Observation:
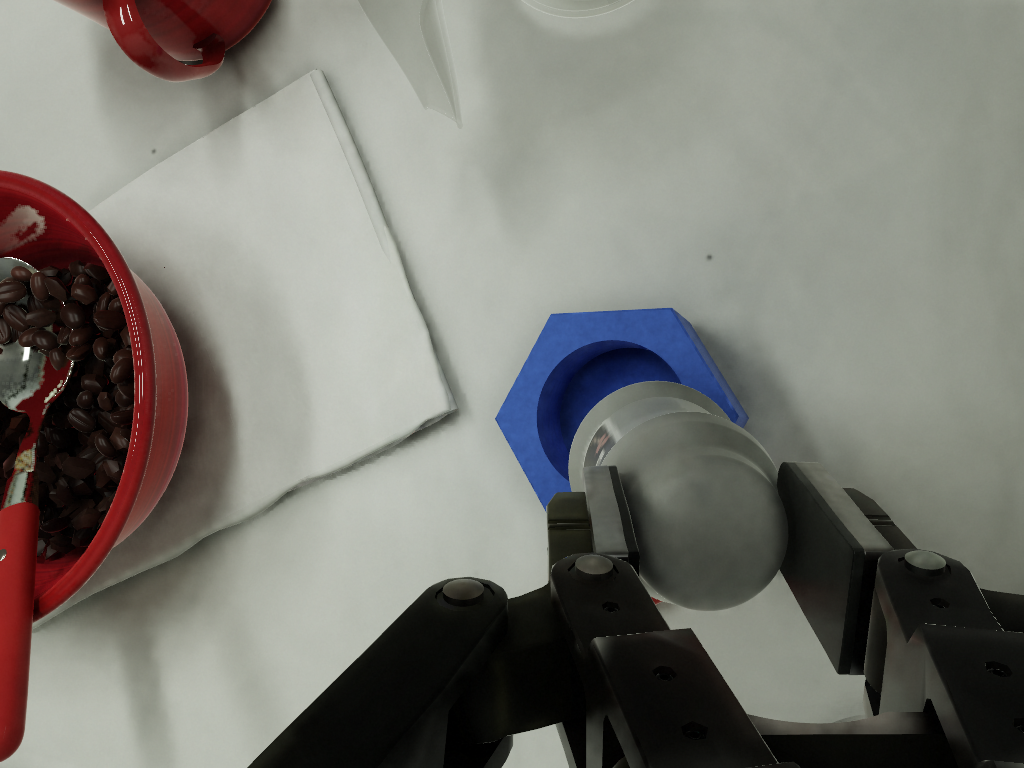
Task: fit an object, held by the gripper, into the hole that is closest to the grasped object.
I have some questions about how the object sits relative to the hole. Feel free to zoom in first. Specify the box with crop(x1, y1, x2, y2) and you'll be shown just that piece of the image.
crop(340, 150, 950, 760)
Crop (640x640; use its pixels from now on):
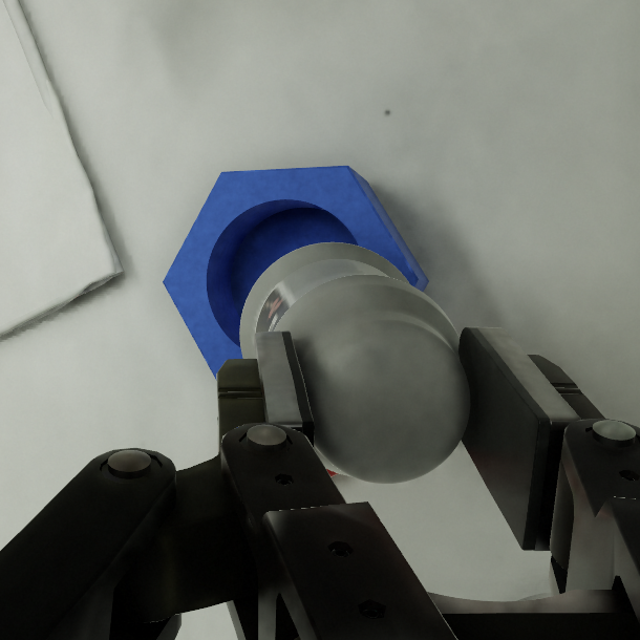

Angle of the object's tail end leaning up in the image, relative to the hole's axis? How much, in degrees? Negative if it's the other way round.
-7.9

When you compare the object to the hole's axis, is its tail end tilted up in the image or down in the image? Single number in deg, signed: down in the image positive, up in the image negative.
7.9

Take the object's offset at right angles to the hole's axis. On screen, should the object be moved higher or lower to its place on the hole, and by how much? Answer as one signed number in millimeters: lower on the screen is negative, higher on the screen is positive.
+13.0 mm

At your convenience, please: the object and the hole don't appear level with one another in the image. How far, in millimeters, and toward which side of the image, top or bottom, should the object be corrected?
Toward the top, 13.0 mm

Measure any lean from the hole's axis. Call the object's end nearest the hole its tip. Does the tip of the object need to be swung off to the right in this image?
Yes.

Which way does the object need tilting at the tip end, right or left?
Right

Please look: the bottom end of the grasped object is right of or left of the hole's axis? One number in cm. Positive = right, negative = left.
1.71

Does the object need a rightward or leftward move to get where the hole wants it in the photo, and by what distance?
Leftward, 17.1 mm

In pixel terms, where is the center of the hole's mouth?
(284, 280)

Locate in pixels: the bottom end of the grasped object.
(330, 332)

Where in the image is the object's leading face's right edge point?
(422, 328)

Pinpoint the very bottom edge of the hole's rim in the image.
(284, 362)

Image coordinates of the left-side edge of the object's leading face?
(239, 336)

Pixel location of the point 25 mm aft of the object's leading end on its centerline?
(347, 353)

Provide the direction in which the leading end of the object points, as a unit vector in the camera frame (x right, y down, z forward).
[0.02, -0.08, 1.00]

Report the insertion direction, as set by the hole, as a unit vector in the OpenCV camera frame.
[0.33, 0.05, 0.94]

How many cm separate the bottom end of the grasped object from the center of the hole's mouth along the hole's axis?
Unclear from nearly end-on: roughly 1.30 to 3.90 cm. A side view would settle it.

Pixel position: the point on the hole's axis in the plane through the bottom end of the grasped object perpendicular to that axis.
(261, 279)

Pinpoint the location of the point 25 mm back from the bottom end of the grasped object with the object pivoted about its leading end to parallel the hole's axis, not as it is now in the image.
(310, 336)

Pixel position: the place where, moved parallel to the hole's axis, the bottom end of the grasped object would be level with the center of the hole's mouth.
(346, 328)
